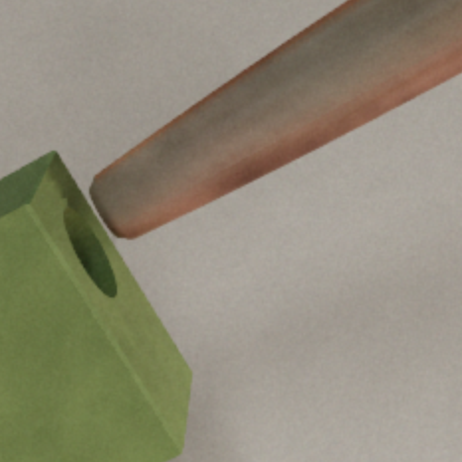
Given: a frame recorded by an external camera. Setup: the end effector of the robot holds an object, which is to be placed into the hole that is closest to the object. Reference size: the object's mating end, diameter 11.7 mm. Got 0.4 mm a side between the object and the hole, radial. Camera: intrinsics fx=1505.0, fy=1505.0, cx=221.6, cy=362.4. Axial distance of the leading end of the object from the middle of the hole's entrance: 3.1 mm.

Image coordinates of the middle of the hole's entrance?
(90, 252)
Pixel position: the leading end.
(104, 213)
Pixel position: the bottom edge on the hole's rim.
(114, 297)
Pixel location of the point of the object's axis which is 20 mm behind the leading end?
(242, 131)
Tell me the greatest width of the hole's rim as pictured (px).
102
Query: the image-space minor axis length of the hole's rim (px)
26
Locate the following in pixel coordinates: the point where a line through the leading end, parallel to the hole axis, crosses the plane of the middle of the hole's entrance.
(83, 224)
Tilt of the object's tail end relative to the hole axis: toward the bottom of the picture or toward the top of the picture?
up
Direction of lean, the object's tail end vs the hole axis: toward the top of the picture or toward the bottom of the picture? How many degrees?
2° up
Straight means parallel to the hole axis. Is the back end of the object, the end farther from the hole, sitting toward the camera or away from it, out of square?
Away from it
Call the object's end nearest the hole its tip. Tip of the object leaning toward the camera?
Yes
